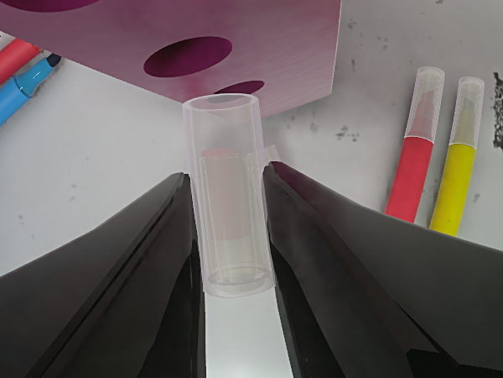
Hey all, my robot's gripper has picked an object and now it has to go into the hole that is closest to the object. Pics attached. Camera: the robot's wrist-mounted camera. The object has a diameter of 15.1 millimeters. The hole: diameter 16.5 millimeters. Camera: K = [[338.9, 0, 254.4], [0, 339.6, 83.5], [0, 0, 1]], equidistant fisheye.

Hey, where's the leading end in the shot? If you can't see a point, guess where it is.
[220, 102]
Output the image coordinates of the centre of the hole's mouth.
[188, 58]
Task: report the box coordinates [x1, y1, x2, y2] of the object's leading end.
[182, 92, 258, 110]
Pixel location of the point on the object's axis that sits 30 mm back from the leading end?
[236, 254]
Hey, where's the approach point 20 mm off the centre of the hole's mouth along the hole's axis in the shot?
[219, 168]
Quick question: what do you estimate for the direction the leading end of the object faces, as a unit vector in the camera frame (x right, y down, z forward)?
[-0.11, -0.96, 0.26]
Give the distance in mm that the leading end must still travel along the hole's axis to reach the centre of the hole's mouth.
7.3 mm
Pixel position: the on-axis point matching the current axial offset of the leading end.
[198, 97]
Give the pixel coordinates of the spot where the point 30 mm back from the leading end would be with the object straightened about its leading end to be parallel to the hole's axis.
[266, 249]
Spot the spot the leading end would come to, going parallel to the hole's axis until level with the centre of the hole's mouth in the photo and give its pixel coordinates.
[210, 69]
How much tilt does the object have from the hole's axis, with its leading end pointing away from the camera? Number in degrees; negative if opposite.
-0.9
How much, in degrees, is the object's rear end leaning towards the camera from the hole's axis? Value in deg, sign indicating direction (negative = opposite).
-0.9
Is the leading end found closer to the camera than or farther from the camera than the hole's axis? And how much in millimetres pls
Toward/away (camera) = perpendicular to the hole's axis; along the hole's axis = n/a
farther, 8.6 mm
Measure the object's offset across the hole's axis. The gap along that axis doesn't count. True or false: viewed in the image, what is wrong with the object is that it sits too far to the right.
True
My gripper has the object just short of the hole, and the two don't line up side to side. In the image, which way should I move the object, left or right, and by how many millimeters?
Left, 3.5 mm
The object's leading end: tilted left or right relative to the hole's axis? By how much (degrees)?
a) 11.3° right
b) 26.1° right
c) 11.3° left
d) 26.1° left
a
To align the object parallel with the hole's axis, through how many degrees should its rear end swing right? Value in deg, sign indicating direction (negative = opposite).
11.3
